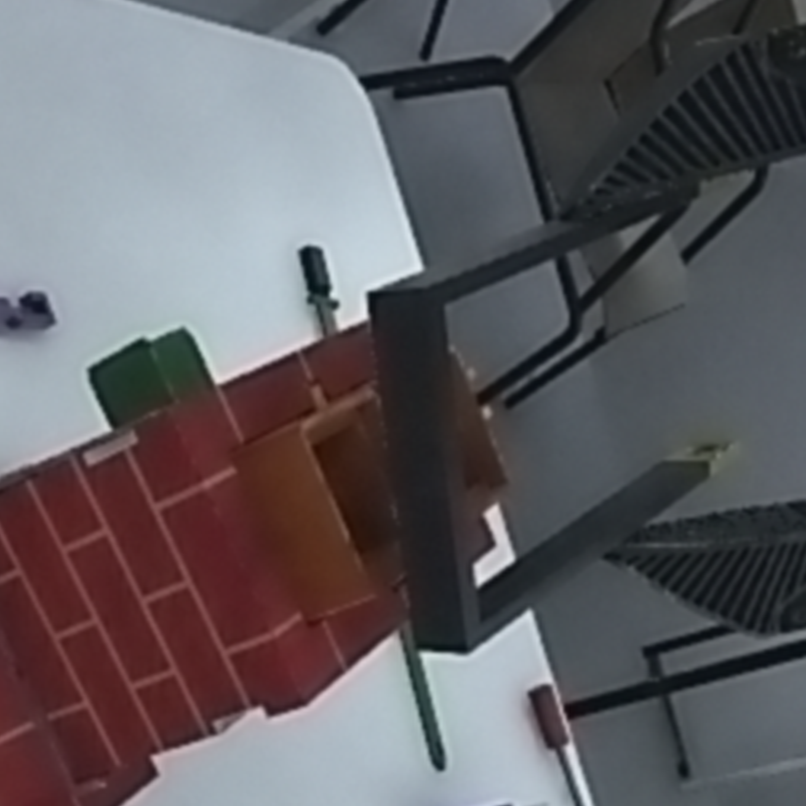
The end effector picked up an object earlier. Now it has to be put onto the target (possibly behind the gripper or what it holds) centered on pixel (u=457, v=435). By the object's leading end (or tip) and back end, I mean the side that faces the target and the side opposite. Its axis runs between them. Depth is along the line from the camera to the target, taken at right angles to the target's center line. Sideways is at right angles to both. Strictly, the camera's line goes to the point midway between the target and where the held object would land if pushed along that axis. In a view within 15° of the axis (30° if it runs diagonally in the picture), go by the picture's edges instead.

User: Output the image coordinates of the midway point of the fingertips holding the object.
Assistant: (506, 402)

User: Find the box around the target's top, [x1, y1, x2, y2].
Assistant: [389, 339, 517, 536]

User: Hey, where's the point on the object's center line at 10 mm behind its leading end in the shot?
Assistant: (599, 386)

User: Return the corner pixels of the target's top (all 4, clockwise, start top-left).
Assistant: (389, 373), (456, 339), (517, 489), (457, 536)

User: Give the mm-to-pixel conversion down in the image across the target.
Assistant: 4.0

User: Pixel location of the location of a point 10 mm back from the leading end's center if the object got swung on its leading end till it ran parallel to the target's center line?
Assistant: (599, 372)

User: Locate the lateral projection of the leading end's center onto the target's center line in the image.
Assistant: (563, 389)

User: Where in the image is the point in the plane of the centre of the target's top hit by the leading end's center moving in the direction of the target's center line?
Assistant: (455, 433)

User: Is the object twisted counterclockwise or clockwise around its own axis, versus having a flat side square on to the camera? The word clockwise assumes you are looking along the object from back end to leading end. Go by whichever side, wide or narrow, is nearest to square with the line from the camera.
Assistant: Counterclockwise

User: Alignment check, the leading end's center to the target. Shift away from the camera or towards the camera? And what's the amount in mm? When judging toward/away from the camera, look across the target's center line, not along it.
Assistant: Away, 0.5 mm

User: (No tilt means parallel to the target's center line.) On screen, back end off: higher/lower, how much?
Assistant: Lower, 19°

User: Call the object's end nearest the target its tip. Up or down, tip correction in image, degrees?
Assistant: Down 19°
